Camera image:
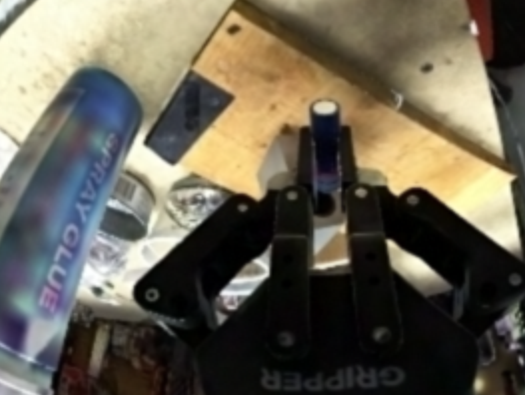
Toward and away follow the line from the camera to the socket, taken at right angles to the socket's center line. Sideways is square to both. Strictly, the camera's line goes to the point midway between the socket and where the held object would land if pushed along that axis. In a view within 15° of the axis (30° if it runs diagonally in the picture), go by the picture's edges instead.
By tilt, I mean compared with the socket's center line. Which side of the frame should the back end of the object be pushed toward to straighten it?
Right
